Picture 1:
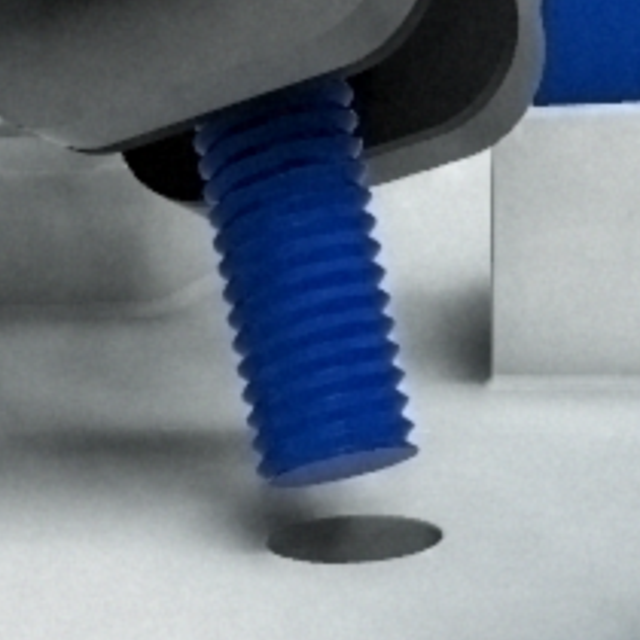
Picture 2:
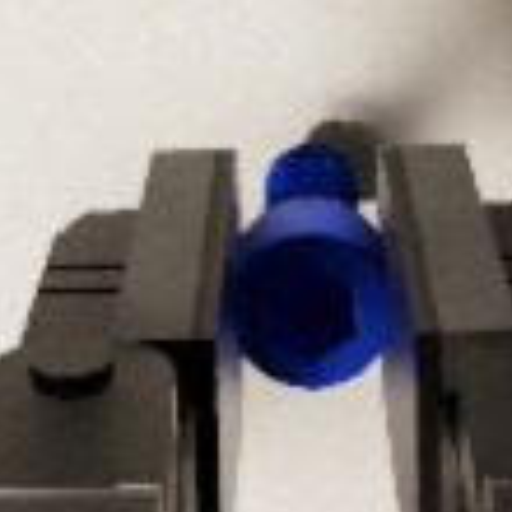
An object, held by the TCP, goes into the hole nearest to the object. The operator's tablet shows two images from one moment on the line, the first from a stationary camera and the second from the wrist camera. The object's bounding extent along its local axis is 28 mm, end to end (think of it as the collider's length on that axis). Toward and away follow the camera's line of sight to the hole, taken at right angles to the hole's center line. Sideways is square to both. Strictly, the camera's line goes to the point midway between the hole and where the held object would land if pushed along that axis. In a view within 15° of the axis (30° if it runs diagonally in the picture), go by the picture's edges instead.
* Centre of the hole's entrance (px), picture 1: (354, 536)
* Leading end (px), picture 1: (338, 469)
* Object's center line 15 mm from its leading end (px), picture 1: (283, 172)
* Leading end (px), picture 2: (310, 184)
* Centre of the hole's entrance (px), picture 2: (348, 161)
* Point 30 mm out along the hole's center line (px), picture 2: (234, 377)
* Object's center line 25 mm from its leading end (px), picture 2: (311, 296)
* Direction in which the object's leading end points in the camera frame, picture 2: [0.01, -0.20, 0.98]
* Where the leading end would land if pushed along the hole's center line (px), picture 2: (324, 158)
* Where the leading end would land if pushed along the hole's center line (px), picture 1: (340, 549)
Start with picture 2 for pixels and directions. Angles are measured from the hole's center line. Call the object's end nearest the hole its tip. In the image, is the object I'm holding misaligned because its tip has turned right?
No
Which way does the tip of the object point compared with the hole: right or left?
Left
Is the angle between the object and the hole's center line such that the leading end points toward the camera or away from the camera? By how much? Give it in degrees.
Away, 23°
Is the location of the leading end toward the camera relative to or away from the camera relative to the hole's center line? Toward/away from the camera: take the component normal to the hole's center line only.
Away
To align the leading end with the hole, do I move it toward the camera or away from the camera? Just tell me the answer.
Toward
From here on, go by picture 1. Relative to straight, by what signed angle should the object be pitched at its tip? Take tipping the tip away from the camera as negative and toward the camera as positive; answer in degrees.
-23°
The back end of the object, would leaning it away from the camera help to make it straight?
No
